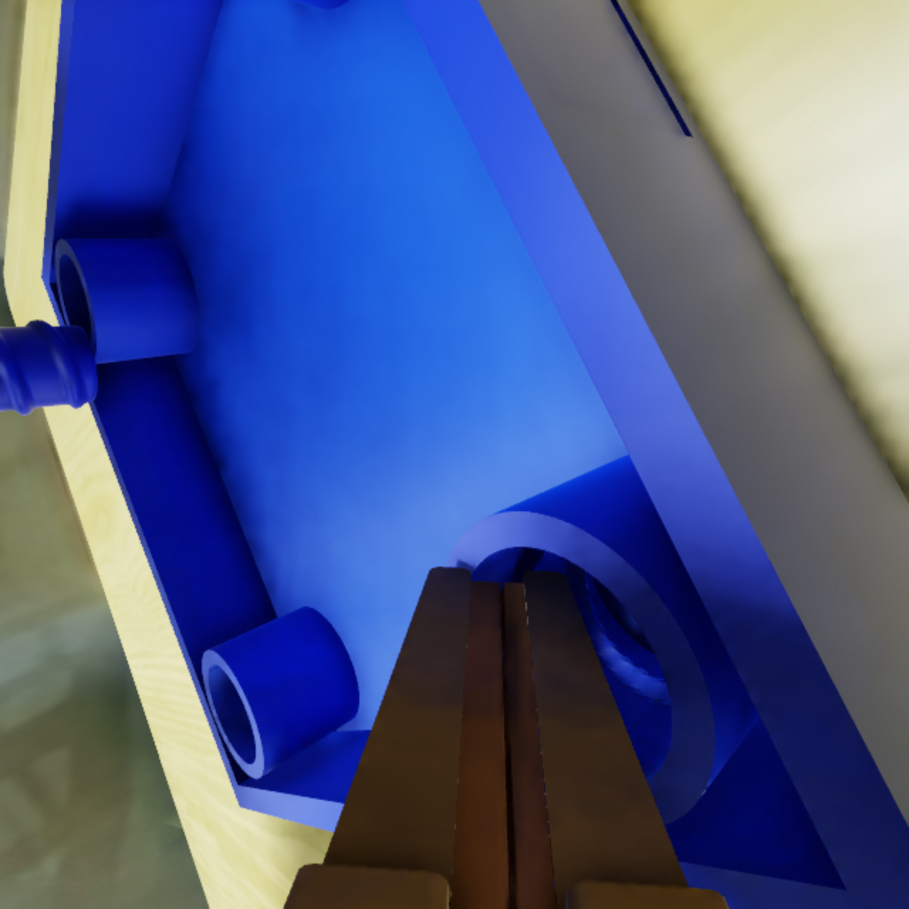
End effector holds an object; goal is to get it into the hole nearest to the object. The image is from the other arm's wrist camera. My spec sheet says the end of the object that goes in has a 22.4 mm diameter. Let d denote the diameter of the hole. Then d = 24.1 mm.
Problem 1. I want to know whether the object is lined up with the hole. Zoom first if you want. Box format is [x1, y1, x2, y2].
[0, 170, 400, 570]
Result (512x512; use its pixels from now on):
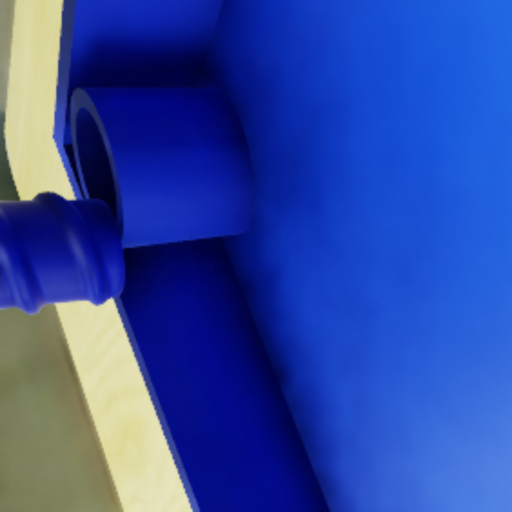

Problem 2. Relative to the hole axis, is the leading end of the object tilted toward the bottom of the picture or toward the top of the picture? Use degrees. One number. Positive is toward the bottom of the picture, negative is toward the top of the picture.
4

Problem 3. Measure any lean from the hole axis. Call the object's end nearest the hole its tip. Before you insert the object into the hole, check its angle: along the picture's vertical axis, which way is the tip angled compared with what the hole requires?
Down

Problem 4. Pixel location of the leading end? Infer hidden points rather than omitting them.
(109, 249)

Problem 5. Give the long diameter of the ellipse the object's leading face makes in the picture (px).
100 px

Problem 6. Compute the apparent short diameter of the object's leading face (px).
25 px

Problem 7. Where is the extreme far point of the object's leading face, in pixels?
(97, 248)

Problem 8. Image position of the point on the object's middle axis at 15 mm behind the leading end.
(22, 254)

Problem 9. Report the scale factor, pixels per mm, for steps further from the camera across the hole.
1.2

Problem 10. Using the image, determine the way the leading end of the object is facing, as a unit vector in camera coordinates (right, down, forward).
[0.72, -0.17, 0.68]

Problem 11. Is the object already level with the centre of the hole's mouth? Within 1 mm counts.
Yes

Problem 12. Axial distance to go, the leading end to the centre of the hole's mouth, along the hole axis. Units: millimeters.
1 mm

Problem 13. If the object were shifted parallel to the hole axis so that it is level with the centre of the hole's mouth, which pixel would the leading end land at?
(114, 248)

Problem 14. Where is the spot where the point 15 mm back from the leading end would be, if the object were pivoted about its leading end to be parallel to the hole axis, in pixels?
(23, 259)
